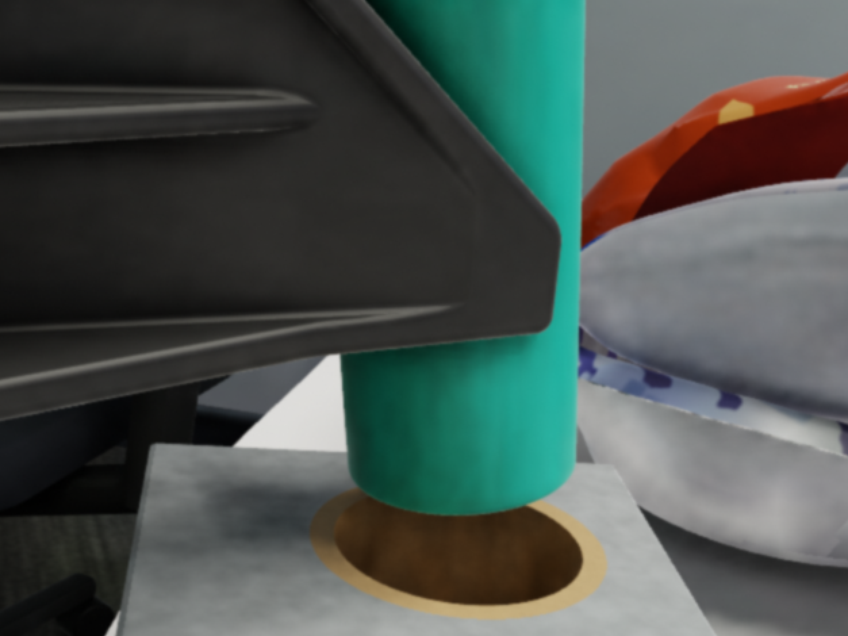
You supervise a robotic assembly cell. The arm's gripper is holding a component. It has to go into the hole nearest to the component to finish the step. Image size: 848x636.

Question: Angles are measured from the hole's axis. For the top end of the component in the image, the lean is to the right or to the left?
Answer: left

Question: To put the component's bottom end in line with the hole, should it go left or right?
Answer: Right

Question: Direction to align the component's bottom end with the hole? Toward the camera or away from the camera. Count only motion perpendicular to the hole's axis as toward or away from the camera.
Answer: Toward

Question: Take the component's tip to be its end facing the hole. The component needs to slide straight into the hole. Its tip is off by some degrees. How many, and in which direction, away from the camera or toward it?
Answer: 2 degrees, away from the camera.

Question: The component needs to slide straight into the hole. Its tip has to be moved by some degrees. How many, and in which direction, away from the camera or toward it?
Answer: 2 degrees, toward the camera.
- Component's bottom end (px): (461, 465)
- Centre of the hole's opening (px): (458, 541)
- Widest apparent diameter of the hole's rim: 251 px
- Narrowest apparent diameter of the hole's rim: 114 px
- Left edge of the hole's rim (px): (334, 525)
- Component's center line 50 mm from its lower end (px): (450, 63)
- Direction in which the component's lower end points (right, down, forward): [0.04, 0.88, 0.47]
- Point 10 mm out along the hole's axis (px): (467, 472)

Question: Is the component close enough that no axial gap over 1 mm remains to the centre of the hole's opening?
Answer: No
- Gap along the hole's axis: 9.3 mm
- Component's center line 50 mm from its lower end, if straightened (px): (512, 64)
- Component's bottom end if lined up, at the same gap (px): (466, 477)
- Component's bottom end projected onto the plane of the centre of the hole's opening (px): (453, 528)
